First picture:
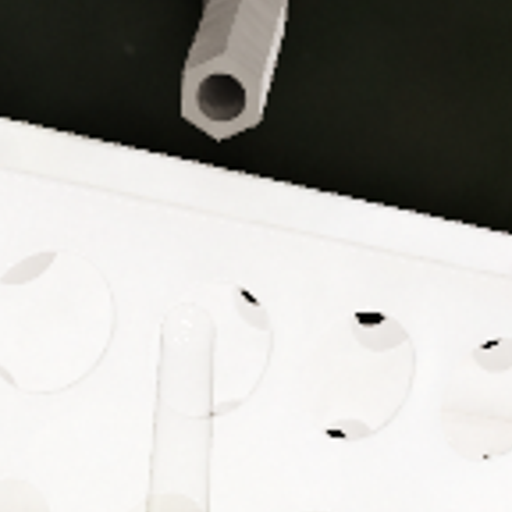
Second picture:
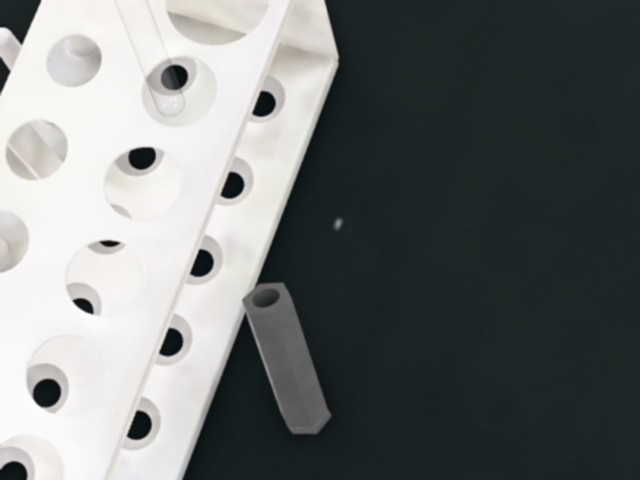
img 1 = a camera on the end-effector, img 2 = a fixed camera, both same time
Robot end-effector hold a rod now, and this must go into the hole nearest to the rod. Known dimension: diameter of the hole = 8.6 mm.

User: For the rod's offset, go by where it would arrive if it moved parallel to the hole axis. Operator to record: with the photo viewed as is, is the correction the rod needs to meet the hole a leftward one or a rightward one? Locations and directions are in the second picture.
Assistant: Rightward

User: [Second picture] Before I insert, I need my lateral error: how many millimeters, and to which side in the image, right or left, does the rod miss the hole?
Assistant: 7.4 mm, left

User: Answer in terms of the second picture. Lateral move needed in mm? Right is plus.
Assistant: 7.4 mm

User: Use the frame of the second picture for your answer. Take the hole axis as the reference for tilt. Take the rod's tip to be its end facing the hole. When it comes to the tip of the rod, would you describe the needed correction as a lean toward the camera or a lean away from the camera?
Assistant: Toward
